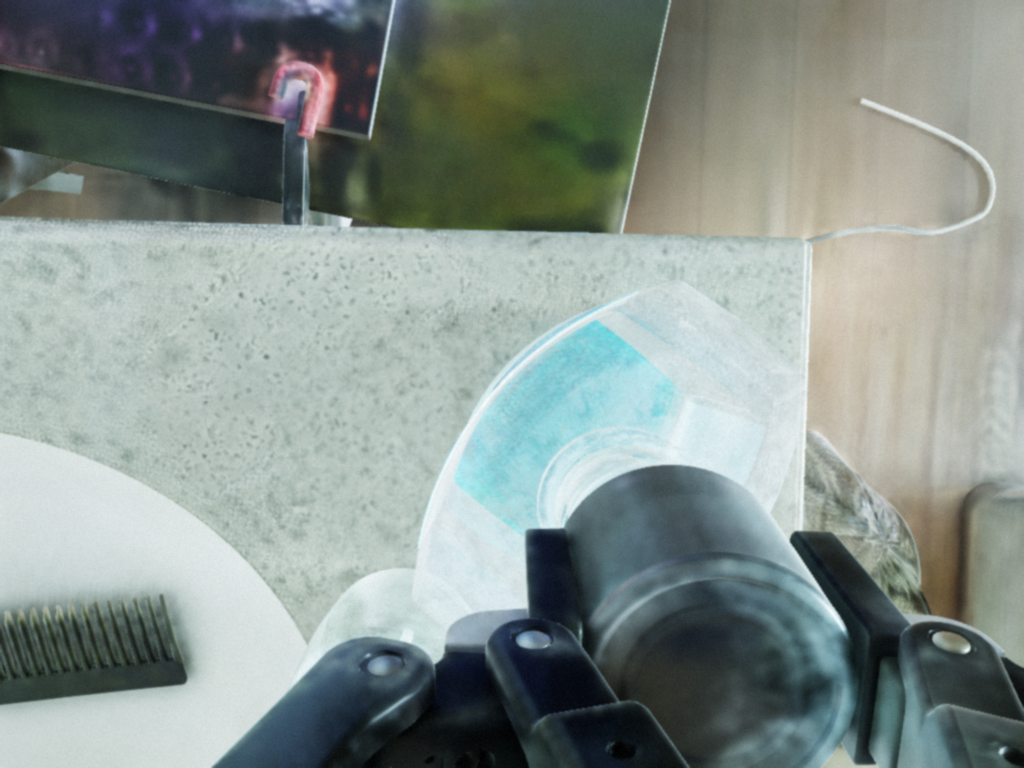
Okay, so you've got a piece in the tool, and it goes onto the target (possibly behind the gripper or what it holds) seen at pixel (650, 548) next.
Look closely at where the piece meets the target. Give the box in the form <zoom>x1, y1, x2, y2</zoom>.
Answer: <zoom>500, 280, 900, 680</zoom>
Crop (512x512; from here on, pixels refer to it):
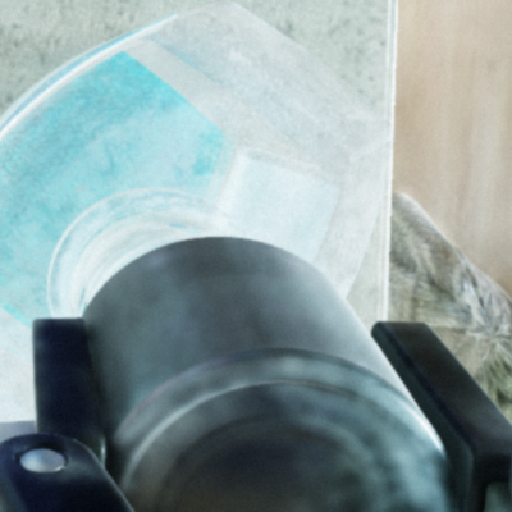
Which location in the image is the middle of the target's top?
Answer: (193, 343)
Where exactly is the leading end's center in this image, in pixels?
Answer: (216, 373)
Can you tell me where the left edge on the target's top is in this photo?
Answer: (84, 343)
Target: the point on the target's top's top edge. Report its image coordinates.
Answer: (194, 234)
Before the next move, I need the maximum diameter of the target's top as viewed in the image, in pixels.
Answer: 217
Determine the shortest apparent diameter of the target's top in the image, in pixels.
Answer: 210
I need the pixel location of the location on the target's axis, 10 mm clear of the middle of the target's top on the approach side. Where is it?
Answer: (203, 358)
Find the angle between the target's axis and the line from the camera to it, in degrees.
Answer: 16
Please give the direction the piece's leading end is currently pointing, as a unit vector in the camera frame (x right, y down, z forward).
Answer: [0.00, -0.21, 0.98]
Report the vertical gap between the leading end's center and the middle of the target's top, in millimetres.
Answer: 20.0
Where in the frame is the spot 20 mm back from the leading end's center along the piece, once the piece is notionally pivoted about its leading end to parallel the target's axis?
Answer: (245, 413)
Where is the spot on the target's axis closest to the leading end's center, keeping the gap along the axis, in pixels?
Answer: (216, 375)
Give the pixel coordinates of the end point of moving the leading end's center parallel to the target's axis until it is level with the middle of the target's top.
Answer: (193, 341)
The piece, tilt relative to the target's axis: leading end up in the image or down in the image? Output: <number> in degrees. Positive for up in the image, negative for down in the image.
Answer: 9
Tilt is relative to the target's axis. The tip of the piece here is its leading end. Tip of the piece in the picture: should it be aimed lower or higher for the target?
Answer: lower
